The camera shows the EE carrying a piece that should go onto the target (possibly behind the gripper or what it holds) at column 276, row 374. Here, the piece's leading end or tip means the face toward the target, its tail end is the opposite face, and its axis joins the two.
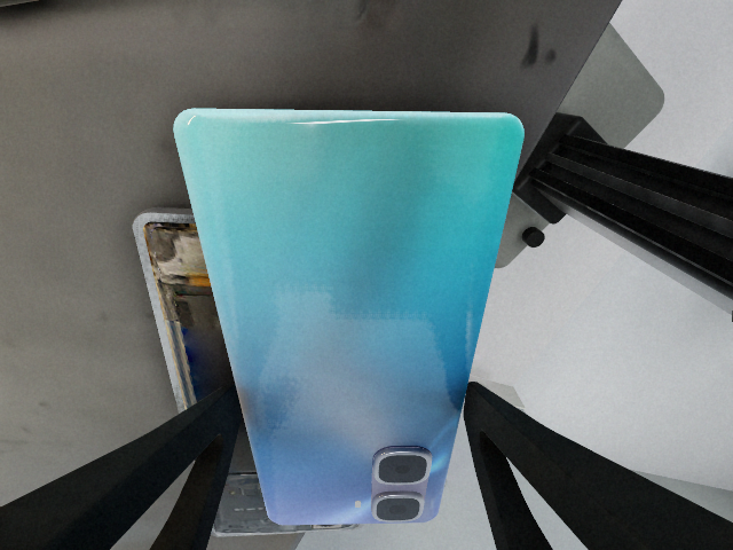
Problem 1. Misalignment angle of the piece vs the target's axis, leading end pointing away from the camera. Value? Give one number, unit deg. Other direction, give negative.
-1
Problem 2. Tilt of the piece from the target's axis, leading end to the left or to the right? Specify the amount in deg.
right, 3 degrees
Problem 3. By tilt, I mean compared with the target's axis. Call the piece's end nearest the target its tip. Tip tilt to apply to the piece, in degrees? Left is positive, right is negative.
+3°
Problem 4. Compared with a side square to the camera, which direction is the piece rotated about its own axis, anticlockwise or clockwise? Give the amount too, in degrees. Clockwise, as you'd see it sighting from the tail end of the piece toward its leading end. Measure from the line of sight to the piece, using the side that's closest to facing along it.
anticlockwise, 1 degree
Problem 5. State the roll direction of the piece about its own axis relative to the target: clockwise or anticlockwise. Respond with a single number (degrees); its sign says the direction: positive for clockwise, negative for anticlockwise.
-5
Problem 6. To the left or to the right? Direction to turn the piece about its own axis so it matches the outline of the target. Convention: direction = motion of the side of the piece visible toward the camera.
right
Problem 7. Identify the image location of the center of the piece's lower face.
(352, 390)
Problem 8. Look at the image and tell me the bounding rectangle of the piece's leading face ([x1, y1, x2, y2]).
[167, 108, 529, 521]
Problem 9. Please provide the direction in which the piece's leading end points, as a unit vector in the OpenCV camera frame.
[-0.02, -0.51, 0.86]
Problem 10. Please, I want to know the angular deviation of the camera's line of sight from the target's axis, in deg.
46 degrees
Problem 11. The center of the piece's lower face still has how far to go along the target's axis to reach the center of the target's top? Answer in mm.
7.4 mm
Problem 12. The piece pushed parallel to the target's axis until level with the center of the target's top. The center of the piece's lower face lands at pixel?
(351, 372)
